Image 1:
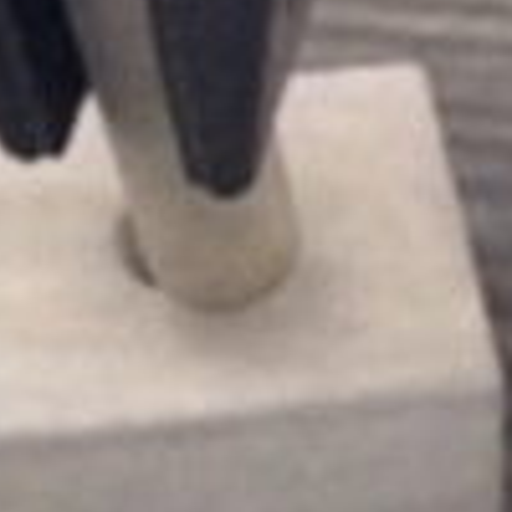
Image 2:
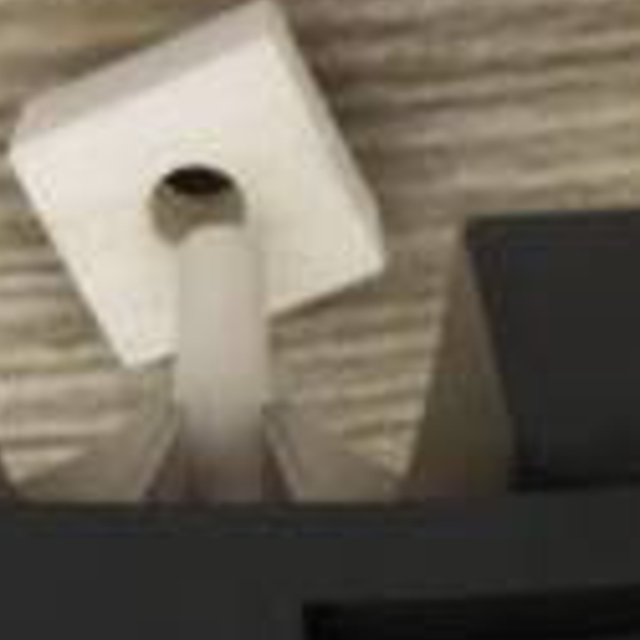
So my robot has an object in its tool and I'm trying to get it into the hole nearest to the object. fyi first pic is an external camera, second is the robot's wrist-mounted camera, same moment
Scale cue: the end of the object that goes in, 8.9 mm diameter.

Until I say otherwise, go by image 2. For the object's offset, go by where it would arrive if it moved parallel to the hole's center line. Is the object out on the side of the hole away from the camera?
Yes

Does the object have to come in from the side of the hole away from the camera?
Yes

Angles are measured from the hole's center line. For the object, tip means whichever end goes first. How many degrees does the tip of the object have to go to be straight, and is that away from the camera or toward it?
21°, away from the camera

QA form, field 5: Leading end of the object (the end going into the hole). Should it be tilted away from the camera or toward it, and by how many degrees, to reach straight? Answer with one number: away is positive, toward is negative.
21°

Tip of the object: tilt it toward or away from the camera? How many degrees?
Away, 21°

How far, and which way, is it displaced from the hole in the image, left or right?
2.6 mm right
